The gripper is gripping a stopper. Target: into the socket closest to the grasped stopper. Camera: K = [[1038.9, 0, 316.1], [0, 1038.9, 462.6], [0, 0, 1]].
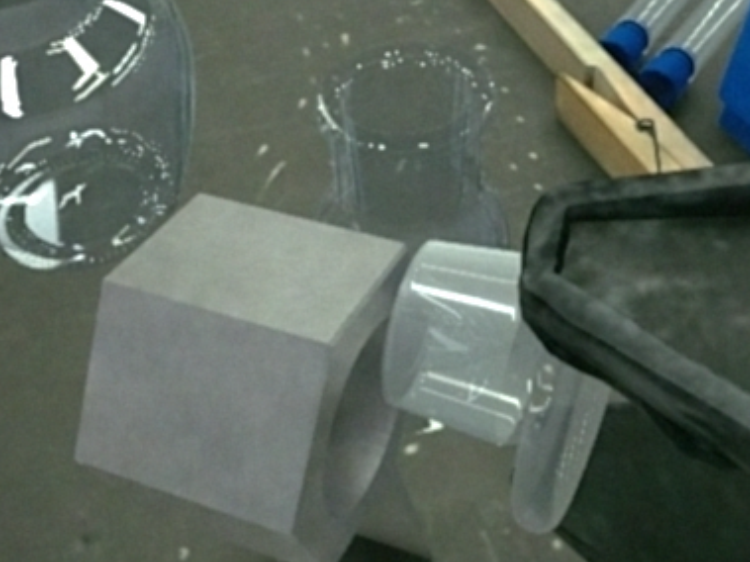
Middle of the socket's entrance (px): [367, 418]
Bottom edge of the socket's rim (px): [337, 518]
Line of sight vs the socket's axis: 74 deg
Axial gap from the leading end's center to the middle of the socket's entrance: 0.0053 m
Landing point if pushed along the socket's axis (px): [372, 312]
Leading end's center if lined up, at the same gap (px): [404, 430]
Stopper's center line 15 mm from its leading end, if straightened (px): [535, 357]
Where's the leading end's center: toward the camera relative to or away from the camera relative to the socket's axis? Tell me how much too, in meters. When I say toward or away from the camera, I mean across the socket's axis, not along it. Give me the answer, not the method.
Toward, 0.0106 m
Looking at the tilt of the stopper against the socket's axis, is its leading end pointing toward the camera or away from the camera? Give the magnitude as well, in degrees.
0 deg
